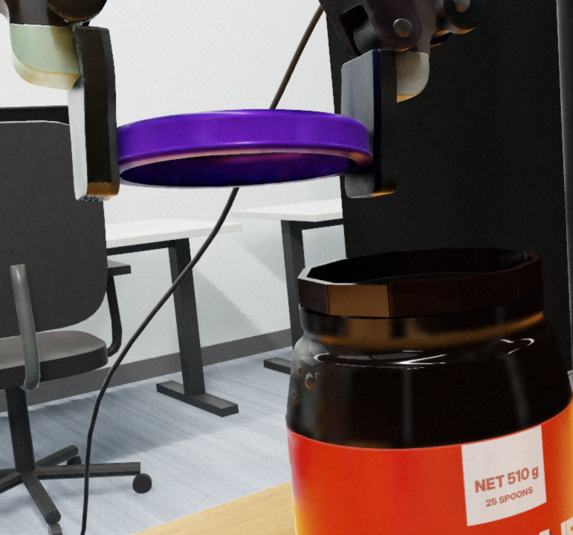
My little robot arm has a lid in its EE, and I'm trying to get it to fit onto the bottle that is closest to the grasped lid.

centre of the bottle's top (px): (419, 263)
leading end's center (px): (241, 171)
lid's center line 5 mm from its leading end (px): (240, 151)
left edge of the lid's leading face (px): (104, 180)
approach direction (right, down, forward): [0.06, 0.99, 0.15]
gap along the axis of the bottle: 24.8 mm
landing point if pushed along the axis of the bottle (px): (251, 268)
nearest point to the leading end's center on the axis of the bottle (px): (412, 161)
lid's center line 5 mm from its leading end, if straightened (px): (239, 151)
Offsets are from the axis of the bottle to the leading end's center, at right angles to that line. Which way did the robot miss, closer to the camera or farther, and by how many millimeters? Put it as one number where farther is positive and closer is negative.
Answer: +17.7 mm
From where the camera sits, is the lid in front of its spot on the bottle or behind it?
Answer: behind
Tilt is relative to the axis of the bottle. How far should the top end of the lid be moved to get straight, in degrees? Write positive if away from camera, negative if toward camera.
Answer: -10°
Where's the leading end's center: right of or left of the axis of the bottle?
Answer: left
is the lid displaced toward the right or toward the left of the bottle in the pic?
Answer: toward the left
